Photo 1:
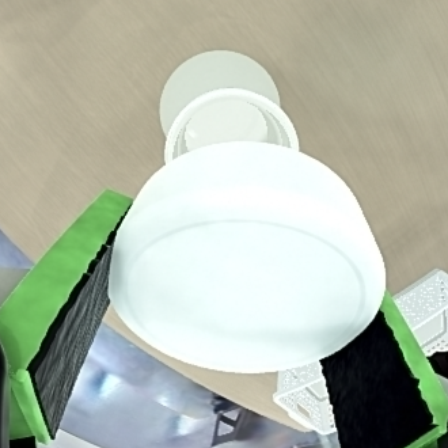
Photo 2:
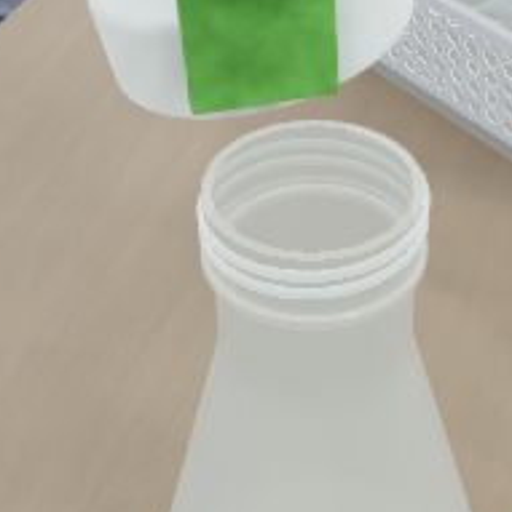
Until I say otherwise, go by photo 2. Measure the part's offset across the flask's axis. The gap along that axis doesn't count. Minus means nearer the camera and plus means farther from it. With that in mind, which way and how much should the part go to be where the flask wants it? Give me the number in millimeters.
+5.7 mm

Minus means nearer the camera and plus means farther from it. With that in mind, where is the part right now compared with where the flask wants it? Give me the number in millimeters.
-5.7 mm

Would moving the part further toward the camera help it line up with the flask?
No

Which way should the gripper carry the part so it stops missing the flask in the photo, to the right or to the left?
It should carry it to the right.

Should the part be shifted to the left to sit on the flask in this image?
No

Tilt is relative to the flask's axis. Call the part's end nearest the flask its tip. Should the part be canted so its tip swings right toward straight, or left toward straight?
Left

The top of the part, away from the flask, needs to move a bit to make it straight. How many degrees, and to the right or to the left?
12° to the right

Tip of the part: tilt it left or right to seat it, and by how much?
Left by 12°

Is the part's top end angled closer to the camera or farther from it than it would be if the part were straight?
It's angled farther from the camera.
